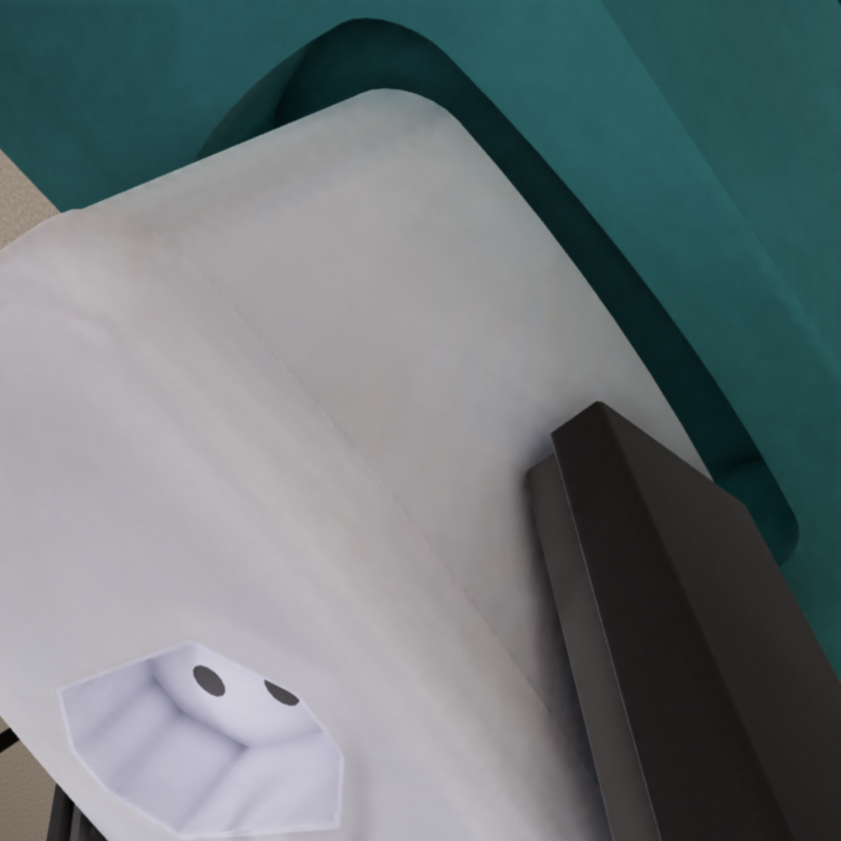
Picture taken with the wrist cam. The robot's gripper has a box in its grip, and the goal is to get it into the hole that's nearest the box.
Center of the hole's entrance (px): (458, 375)
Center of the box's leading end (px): (435, 469)
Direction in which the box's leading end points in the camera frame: [0.52, -0.53, 0.67]
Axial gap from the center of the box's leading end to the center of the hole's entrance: 12.5 mm
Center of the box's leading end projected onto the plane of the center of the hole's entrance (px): (485, 399)
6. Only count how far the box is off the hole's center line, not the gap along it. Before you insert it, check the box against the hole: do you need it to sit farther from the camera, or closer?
Closer
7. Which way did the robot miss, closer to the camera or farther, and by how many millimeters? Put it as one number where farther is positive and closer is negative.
+0.8 mm
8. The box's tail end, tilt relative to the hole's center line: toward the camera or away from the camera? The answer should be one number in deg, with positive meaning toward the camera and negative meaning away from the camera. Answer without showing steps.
17
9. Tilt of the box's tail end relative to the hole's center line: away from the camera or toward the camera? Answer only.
Toward
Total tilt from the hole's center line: 17 degrees
